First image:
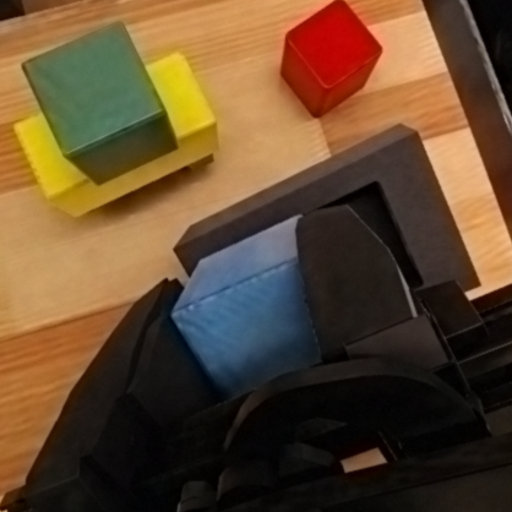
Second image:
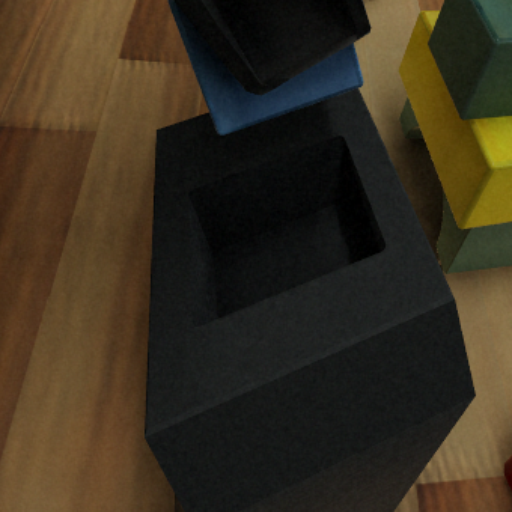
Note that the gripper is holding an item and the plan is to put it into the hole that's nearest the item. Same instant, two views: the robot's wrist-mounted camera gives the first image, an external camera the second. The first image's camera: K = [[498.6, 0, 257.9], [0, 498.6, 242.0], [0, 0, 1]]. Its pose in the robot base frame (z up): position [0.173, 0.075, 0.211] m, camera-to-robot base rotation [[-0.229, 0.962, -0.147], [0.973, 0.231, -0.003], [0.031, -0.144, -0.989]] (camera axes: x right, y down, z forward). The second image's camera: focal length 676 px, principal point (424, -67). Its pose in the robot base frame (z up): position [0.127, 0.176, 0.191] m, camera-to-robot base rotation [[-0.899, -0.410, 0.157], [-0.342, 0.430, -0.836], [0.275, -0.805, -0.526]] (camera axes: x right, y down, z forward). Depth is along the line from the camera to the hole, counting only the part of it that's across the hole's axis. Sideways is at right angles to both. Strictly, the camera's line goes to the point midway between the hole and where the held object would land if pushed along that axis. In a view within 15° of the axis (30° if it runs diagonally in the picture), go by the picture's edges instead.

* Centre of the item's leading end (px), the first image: (274, 284)
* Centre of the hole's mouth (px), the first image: (345, 258)
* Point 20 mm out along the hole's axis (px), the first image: (352, 286)
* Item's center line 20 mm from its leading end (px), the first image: (268, 322)
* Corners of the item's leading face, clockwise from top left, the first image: (198, 259), (302, 211), (350, 309), (249, 349)
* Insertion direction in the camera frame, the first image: [0.08, -0.31, 0.95]
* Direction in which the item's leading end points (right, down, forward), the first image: [0.09, -0.33, 0.94]
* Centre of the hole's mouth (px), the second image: (279, 217)
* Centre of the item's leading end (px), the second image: (284, 75)
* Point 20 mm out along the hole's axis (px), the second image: (251, 136)
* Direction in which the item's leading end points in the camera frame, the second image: [0.18, 0.91, 0.38]
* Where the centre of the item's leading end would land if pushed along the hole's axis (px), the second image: (306, 146)
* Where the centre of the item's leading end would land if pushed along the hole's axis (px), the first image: (277, 258)

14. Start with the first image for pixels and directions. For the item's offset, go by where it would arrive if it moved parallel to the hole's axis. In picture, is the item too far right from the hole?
No

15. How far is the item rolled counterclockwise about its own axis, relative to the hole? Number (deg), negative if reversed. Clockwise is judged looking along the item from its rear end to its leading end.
-1

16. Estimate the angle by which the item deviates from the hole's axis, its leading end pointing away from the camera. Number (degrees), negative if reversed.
-1

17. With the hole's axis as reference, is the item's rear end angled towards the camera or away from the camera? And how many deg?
1 degree away
